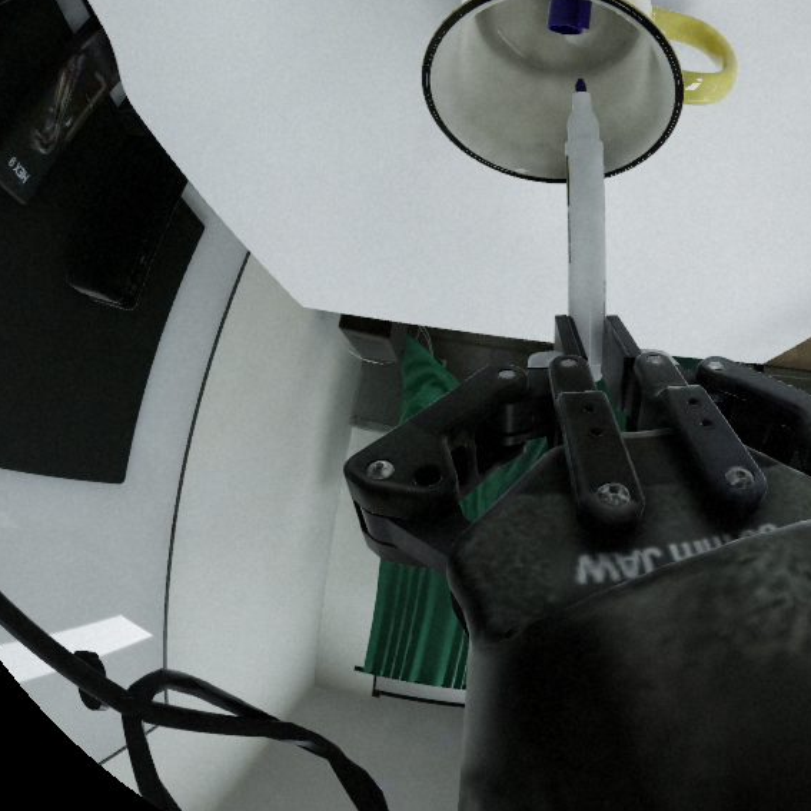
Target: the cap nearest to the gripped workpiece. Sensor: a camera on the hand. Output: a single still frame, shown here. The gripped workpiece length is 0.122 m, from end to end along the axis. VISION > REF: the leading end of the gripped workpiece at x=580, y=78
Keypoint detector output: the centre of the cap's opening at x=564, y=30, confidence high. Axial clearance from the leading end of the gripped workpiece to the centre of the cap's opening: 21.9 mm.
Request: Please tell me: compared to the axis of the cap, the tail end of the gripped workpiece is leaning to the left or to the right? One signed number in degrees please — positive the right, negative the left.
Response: 9.9
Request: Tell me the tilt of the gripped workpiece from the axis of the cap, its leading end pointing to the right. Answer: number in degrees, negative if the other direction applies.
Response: -9.9
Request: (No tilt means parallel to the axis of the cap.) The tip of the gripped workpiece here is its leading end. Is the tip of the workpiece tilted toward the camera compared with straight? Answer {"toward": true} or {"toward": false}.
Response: {"toward": false}
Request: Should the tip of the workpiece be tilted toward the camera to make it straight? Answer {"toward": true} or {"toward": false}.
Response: {"toward": true}
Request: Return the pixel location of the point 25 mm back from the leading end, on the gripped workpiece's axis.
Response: x=583, y=135
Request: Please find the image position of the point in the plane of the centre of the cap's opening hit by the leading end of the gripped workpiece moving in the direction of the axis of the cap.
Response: x=586, y=29
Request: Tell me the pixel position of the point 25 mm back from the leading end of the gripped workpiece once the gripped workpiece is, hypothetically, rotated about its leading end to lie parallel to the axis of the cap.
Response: x=571, y=136
